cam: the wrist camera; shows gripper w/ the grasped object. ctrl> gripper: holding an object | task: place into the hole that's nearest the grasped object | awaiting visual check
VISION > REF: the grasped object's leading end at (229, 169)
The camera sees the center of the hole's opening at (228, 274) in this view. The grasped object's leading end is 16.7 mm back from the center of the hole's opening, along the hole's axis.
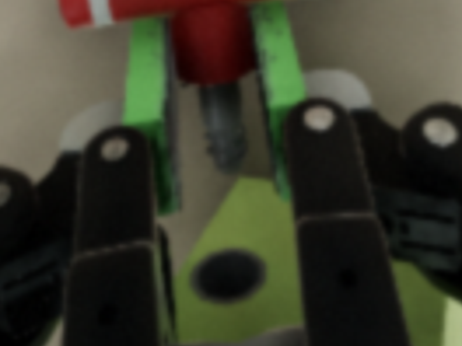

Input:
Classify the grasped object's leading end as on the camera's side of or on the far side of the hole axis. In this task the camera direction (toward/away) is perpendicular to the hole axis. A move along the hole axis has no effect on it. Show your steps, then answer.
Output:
Leading end at (229, 169), hole at (228, 274)
Gap along the axis ≈ 16.7 mm
Pushed straight in, it lands at (238, 242)
Its miss has a component of 30.3 px away from the camera
Scale that way ≈ 3.11 px/mm
Offset = 30.3 / 3.11 = 9.7 mm
So: Far side

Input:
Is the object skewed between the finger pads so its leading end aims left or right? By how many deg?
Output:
0°

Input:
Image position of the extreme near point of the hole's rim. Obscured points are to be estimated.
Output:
(230, 298)

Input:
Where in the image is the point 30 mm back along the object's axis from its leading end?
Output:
(212, 38)

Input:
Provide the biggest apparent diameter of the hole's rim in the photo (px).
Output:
63 px

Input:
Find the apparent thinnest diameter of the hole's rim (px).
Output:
45 px

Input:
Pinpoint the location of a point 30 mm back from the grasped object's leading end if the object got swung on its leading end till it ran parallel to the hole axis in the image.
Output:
(214, 38)

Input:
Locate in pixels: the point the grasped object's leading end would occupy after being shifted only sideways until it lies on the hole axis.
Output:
(219, 195)
